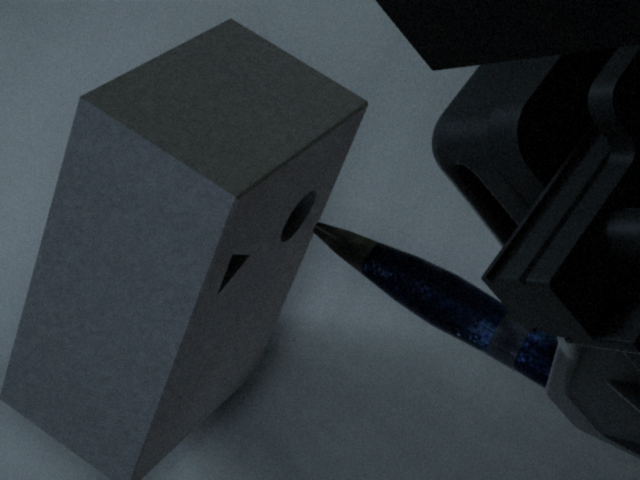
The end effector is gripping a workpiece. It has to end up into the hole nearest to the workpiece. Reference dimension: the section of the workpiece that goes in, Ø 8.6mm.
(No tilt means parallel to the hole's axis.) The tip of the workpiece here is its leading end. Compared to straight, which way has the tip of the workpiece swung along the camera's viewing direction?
Away from the camera
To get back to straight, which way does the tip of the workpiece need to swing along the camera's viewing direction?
Toward the camera
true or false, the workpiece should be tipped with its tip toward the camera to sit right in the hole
true
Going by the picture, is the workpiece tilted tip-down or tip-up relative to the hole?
tip-down
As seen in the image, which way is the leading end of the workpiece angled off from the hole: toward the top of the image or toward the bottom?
bottom
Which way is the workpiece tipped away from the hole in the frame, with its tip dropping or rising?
dropping
